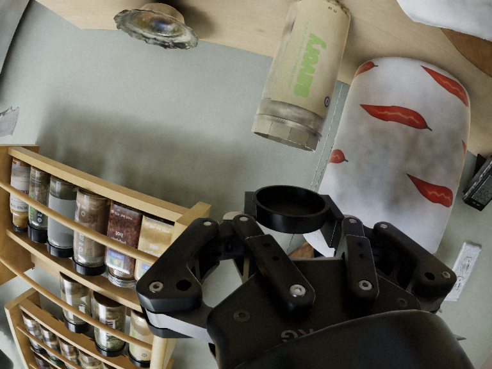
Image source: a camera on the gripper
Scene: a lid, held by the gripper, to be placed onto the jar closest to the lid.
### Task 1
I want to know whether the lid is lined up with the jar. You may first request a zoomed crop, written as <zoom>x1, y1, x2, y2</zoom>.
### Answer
<zoom>200, 90, 410, 300</zoom>
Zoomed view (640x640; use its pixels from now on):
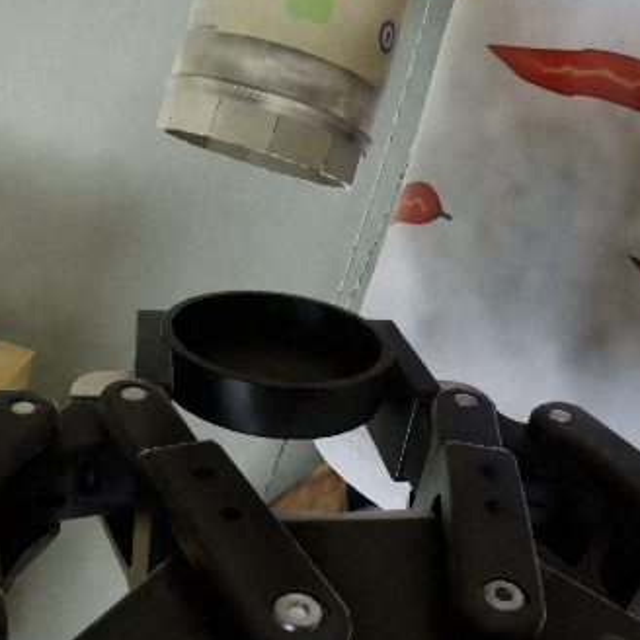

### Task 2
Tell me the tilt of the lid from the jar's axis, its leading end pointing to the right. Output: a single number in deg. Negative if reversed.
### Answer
-10.5

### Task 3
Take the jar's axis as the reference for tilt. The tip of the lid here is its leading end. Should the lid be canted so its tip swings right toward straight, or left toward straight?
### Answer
Right

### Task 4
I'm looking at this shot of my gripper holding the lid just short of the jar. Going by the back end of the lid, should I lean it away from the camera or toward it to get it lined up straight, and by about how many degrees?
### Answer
Toward the camera, 15.2°

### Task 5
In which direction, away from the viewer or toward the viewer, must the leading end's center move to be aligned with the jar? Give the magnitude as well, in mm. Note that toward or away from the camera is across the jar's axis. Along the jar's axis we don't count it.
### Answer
Unclear from this view: somewhere between 16.0 mm toward and 3.0 mm away. A closer look or another angle would help.

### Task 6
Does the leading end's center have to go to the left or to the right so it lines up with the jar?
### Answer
left

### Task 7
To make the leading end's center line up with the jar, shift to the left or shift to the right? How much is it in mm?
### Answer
left, 15.8 mm
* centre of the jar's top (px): [255, 158]
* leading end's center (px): [277, 332]
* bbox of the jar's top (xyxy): [157, 126, 352, 190]
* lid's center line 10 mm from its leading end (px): [271, 373]
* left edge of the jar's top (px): [157, 129]
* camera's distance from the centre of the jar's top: 15.8 cm
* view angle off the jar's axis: 85.4 degrees
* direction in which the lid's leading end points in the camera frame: [0.06, -0.93, -0.35]
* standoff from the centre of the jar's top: 33.6 mm
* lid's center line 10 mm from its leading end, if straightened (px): [263, 375]
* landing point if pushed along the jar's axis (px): [326, 181]
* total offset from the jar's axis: 15.8 mm
